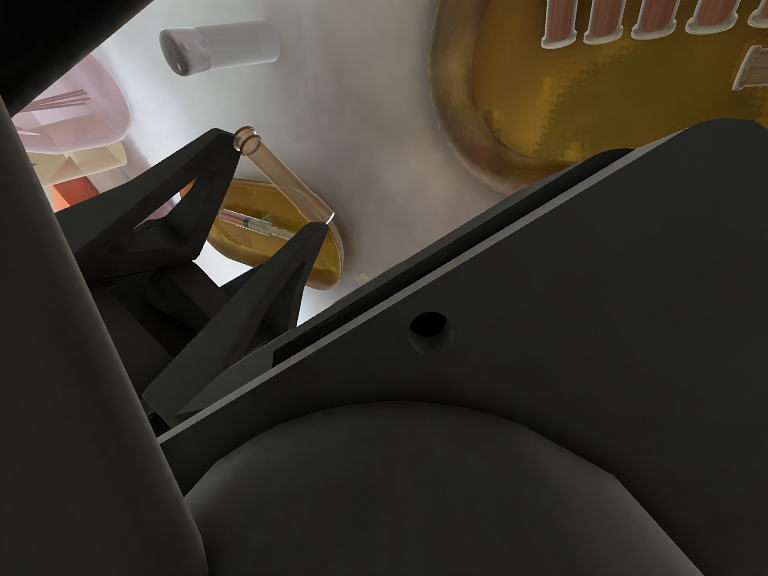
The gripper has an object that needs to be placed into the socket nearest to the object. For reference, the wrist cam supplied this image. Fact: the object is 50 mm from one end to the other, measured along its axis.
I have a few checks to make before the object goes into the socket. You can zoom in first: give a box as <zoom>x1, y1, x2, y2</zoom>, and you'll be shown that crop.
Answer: <zoom>280, 200, 390, 310</zoom>
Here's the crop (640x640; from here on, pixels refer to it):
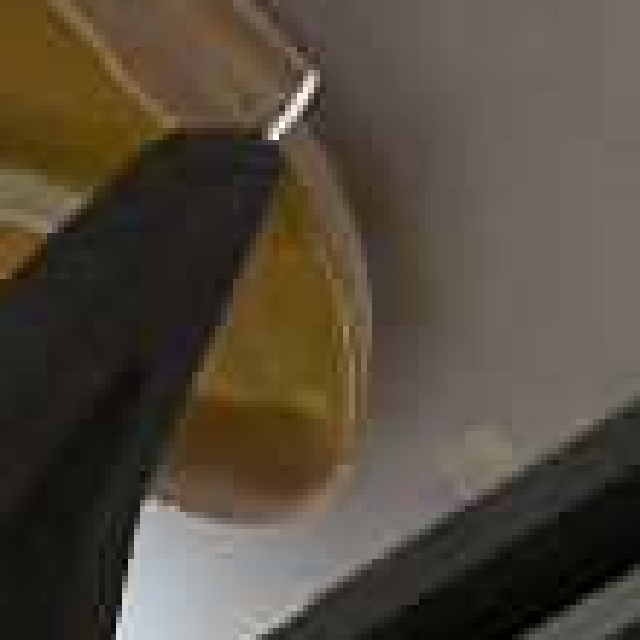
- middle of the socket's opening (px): (261, 122)
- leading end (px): (461, 436)
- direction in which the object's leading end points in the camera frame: [-0.52, -0.85, -0.09]
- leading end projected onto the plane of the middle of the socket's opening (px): (222, 215)
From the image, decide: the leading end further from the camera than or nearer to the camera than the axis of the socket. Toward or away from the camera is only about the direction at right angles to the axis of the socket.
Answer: further
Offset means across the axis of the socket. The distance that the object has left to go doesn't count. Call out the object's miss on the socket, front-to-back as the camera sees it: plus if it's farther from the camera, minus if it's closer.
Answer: +10 mm
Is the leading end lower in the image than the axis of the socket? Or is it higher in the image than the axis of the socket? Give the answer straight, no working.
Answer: lower
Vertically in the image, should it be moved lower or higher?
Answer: Higher
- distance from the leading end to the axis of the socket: 11 mm
